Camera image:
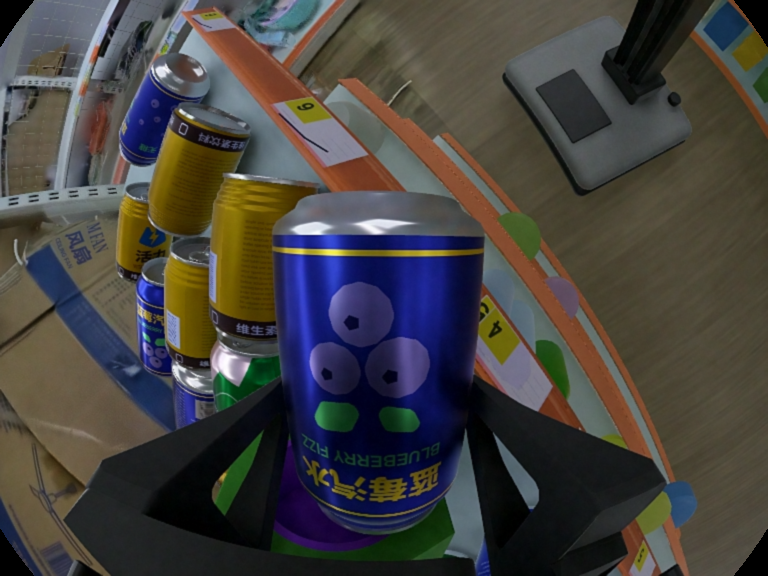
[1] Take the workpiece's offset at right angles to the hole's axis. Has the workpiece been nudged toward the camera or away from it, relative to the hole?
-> Toward it
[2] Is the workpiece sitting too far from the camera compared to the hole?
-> No
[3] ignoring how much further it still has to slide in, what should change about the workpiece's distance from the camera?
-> make it farther
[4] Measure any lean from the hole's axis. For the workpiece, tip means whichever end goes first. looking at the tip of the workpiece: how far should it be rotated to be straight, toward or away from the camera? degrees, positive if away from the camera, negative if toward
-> +4°
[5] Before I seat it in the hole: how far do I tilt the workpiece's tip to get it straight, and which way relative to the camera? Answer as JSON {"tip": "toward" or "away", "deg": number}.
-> {"tip": "away", "deg": 4}
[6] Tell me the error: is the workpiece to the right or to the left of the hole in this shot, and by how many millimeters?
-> To the right, 20 millimeters
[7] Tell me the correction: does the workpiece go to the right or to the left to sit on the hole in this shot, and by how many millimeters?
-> To the left, 20 millimeters
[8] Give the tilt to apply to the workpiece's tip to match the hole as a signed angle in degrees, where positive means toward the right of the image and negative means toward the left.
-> -4°
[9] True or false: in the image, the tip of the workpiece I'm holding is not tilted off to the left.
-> True
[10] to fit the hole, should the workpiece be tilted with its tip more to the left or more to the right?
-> left
